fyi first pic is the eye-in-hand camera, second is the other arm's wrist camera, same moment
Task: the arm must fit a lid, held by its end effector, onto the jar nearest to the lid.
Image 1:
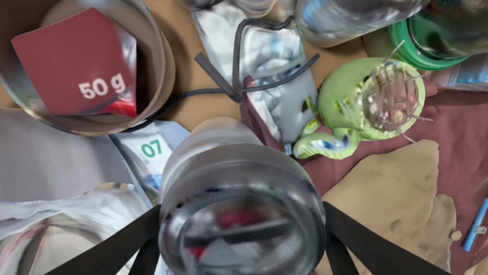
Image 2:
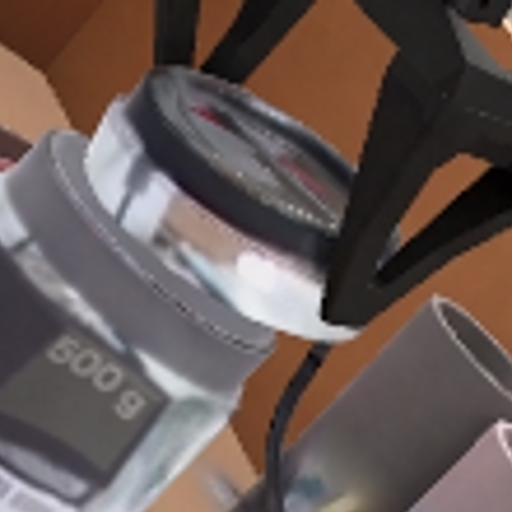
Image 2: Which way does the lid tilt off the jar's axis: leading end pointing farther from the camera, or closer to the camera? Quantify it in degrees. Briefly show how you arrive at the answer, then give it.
If it were straight, the lid would be seen about 76° from end-on
It's seen about 70° from end-on
Its tail end leans 76 - 70 = 6° closer to the camera, so its leading end points farther from the camera
=> 6 deg farther
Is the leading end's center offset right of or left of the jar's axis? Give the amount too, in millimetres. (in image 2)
12.4 mm right
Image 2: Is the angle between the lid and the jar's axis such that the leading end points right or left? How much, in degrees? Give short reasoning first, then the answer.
Leading end at [230, 243]
20 mm back along its center line: [265, 181]
If it were straight, that would be at [279, 190]
The difference has a component of 16.7 px left
At about 3.97 px/mm, that's 16.7 / 3.97 = 4.2 mm
Its tail end leans asin(4.2 / 20) = 12° that way, so its leading end points right
=> 12 deg right
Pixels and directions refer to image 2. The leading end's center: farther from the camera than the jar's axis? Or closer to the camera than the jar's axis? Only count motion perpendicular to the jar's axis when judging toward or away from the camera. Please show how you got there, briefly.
Image 2: leading end at [230, 243], jar at [167, 240]
Image 1: leading end at [242, 206], jar at [221, 202]
Let g be the gap along the axis, d the offset away from image 2's camera, and s the offset to the right in image 2
s ≈ 12.4 mm
In image 2 it looks 11.5 mm out along the axis: 0.96 g + 0.27 d = 11.5
In image 1 it looks 2.3 mm out along the axis: 0.5 g - 0.6 d - 0.62 s = 2.3
Solving: g = 13.5 mm, d = -5.4 mm
=> closer
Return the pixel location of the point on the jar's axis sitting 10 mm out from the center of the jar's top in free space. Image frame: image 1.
[221, 211]
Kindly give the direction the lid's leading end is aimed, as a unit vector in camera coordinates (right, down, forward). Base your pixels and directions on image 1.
[-0.01, -0.41, 0.91]
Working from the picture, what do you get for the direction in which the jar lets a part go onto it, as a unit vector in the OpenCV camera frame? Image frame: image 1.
[-0.10, -0.20, 0.97]
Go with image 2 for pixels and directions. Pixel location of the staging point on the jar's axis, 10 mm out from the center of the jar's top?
[190, 214]
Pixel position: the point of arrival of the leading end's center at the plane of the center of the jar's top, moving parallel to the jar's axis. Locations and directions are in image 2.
[198, 277]
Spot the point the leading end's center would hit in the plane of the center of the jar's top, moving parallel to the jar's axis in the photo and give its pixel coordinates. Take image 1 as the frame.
[240, 195]
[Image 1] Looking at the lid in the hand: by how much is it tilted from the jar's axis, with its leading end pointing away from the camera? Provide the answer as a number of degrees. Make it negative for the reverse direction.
-12
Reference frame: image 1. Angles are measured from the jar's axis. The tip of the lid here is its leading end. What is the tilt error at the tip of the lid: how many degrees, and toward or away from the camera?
12° toward the camera
